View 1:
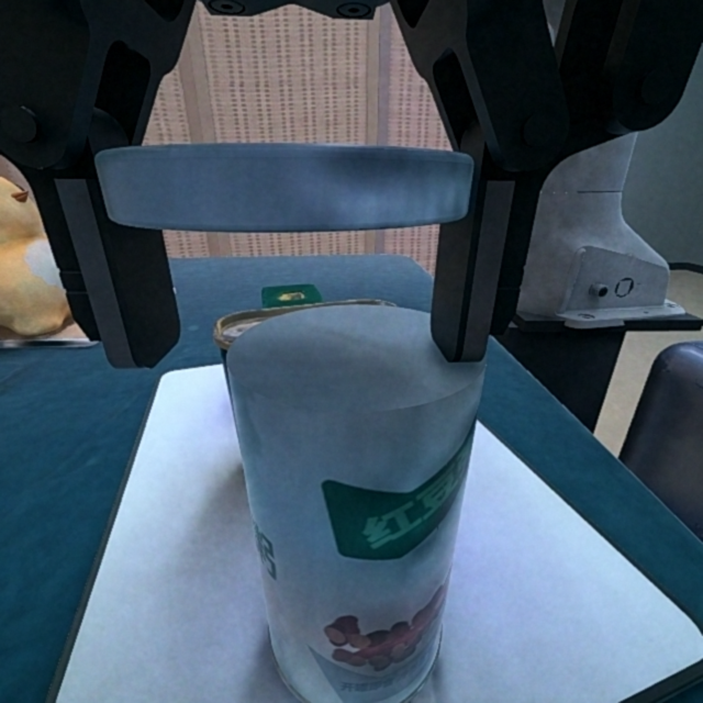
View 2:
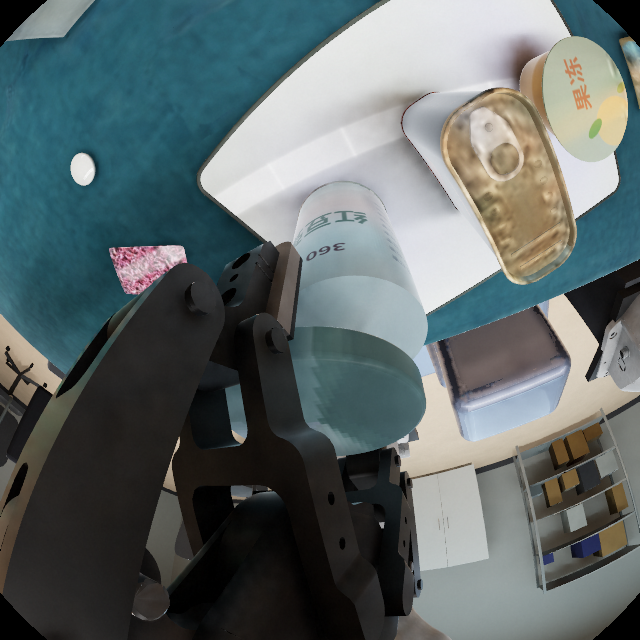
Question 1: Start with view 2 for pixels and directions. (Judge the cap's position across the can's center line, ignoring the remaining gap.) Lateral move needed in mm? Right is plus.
12 mm

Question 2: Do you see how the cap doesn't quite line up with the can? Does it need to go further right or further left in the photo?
It needs to go further right.

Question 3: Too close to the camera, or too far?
Too close.

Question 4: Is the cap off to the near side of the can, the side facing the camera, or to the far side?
near

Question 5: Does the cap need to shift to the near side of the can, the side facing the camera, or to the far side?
far
